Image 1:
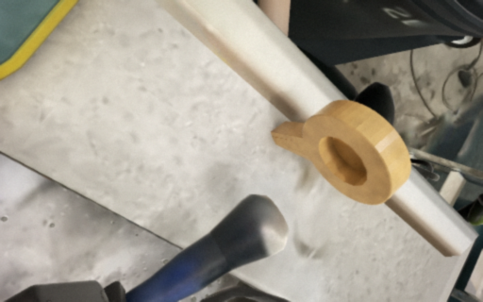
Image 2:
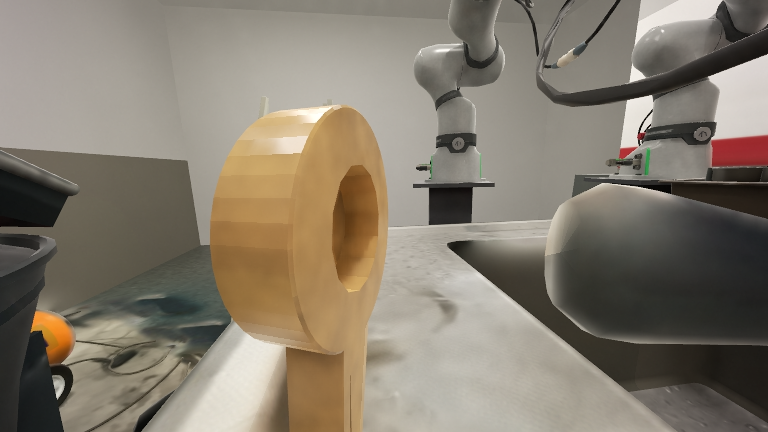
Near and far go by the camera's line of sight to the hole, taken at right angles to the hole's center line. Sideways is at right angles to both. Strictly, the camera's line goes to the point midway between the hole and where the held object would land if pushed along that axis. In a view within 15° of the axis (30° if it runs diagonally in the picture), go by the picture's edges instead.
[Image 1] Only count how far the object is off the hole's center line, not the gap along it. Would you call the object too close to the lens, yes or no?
No

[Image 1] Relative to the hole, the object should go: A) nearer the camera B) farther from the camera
A

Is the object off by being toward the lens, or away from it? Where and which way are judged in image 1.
Away from the lens, 5.8 mm.

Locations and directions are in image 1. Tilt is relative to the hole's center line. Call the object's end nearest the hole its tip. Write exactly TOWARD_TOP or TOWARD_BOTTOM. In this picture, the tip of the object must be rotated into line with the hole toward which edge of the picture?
TOWARD_TOP

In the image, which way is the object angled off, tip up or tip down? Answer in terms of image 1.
Tip down
